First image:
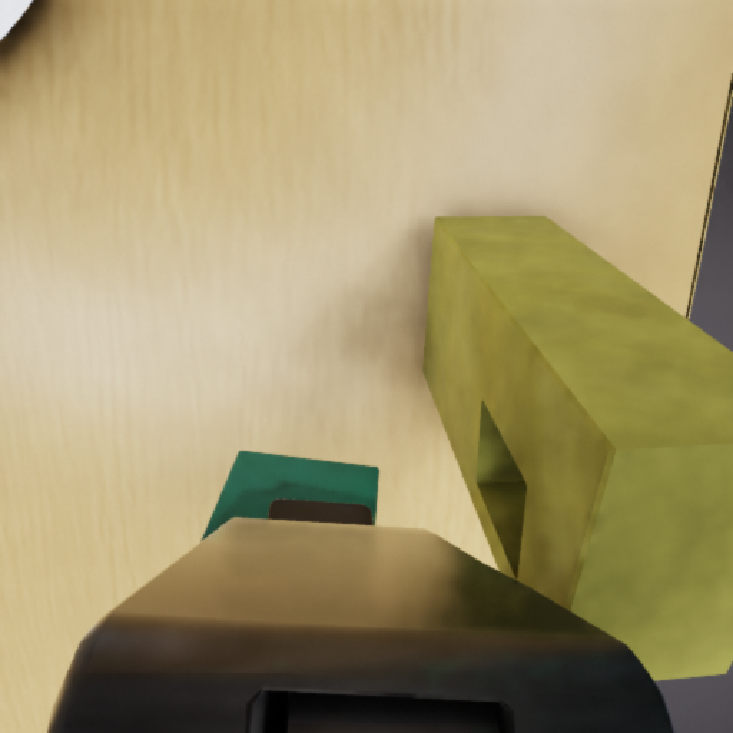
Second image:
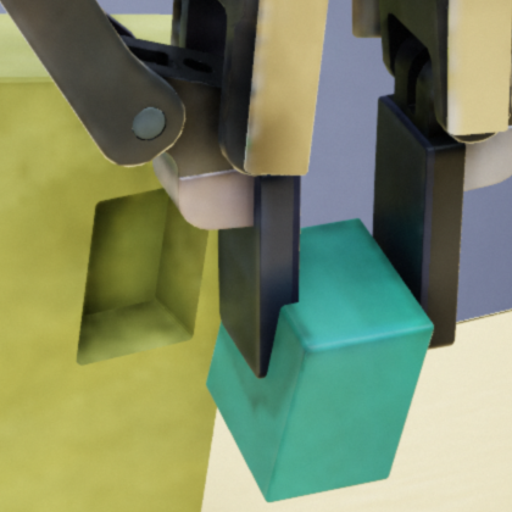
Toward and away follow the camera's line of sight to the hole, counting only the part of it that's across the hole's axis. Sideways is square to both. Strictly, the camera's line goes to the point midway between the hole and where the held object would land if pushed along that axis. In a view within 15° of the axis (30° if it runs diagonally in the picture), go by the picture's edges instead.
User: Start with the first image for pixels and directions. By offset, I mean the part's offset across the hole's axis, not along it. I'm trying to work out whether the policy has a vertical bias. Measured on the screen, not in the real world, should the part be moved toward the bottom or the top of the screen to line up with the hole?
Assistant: Top
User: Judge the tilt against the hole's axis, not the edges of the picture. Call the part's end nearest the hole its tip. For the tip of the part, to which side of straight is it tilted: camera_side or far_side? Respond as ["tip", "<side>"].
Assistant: ["tip", "camera_side"]
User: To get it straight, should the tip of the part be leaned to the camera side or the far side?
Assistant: Lean it 4.6° to the far side.
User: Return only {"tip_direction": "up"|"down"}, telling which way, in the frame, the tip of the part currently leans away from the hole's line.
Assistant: {"tip_direction": "down"}
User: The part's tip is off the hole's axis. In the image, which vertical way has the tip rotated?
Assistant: Down
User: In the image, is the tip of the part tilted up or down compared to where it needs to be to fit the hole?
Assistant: down
